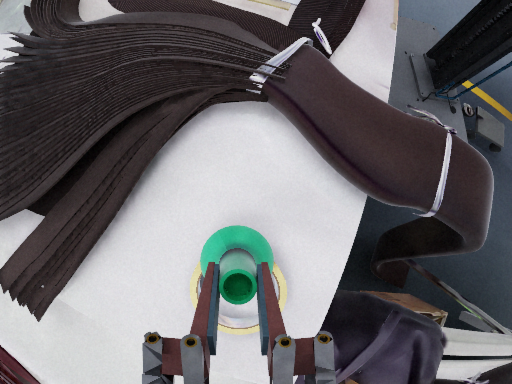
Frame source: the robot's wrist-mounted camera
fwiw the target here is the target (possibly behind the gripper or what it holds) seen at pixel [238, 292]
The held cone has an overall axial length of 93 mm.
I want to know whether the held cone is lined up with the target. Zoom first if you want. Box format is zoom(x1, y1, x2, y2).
zoom(100, 134, 350, 384)
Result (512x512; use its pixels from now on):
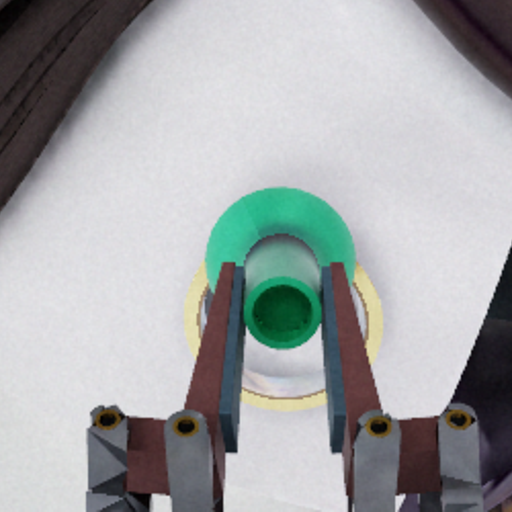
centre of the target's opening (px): (282, 325)
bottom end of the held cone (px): (280, 261)
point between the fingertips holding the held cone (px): (283, 291)
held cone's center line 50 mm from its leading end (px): (282, 286)
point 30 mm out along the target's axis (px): (279, 345)
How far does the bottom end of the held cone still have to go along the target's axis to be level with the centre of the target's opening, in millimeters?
Unclear at this size: probably 0 to 15 mm. A closer look would settle it.
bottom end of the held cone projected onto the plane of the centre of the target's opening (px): (281, 259)
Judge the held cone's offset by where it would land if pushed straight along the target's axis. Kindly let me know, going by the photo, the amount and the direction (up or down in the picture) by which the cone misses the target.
Up, 32.2 mm
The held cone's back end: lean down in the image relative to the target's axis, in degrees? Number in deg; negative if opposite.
0.2
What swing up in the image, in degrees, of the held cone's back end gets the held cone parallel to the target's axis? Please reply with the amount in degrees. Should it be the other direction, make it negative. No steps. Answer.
0.2
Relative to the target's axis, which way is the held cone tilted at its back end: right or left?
right
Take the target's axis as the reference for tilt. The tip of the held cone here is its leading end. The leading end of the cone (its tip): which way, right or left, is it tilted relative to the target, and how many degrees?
Left, 3.7°
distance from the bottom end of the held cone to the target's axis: 32.2 mm
